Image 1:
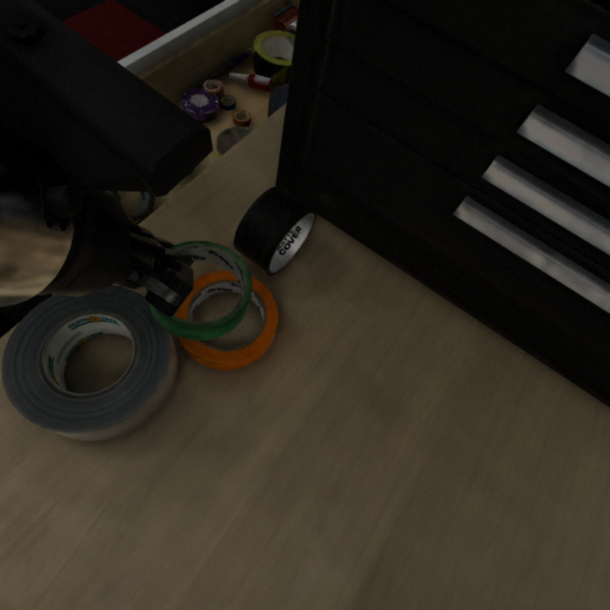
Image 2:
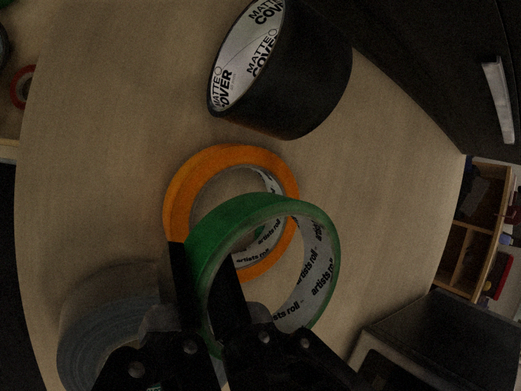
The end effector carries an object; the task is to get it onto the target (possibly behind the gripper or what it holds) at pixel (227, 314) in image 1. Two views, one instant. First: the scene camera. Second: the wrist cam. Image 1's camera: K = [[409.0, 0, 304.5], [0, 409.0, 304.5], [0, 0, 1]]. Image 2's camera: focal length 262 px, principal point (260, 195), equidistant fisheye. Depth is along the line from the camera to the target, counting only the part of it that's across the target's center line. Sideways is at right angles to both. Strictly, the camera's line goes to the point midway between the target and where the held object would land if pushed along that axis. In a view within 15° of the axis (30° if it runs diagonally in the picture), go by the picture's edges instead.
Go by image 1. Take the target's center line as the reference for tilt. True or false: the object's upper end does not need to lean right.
true
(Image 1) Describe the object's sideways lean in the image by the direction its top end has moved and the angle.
Right, 3°
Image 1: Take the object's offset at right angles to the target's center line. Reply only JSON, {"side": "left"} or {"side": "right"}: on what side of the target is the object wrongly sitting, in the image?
{"side": "left"}
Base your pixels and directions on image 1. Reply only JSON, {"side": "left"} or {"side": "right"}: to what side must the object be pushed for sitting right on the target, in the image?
{"side": "right"}
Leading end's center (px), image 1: (200, 295)
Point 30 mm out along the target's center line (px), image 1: (226, 301)
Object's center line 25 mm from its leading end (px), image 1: (200, 282)
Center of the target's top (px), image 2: (242, 220)
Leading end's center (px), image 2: (252, 272)
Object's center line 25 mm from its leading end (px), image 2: (279, 292)
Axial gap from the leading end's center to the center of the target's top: 48.4 mm
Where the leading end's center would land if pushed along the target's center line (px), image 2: (217, 241)
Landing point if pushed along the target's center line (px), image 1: (204, 316)
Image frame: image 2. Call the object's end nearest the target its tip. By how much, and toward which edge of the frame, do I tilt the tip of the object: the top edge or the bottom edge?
3° toward the top edge
